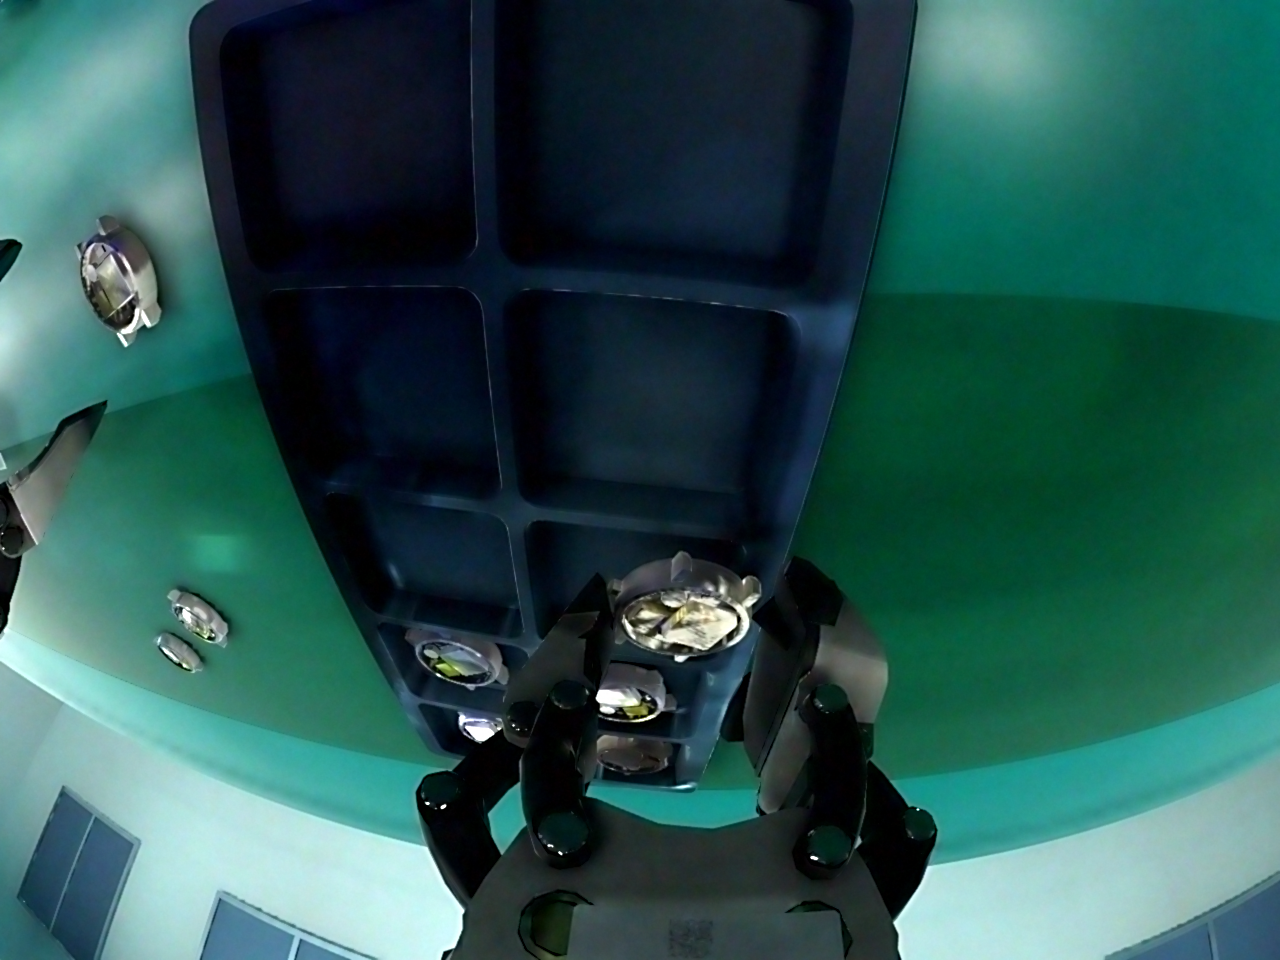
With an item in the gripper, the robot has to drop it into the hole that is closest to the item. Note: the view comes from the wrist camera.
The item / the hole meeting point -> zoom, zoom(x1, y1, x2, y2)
zoom(330, 240, 930, 840)
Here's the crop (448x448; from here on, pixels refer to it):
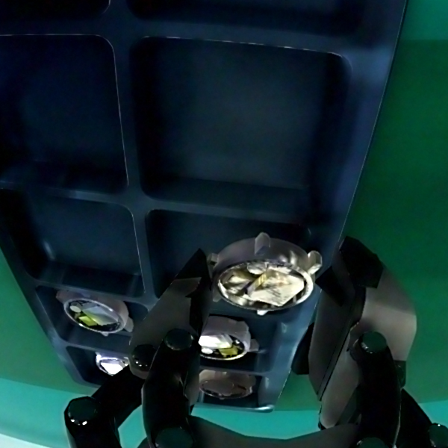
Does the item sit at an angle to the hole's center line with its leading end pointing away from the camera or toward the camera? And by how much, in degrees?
Toward, 5 degrees
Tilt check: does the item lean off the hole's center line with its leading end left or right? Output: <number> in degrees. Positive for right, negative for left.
-1
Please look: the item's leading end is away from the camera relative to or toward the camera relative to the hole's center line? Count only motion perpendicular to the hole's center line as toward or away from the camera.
Toward
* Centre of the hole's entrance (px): (224, 269)
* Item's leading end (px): (263, 265)
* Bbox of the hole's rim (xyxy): [144, 207, 313, 316]
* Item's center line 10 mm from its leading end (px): (262, 288)
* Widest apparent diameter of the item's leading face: 97 px
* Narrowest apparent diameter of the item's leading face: 55 px
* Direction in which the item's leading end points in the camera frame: [0.08, -0.70, 0.71]
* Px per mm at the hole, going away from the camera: 1.5
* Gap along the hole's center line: 9.8 mm
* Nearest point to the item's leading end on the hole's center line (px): (221, 288)
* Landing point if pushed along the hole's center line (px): (265, 245)
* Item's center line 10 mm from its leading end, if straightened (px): (262, 286)
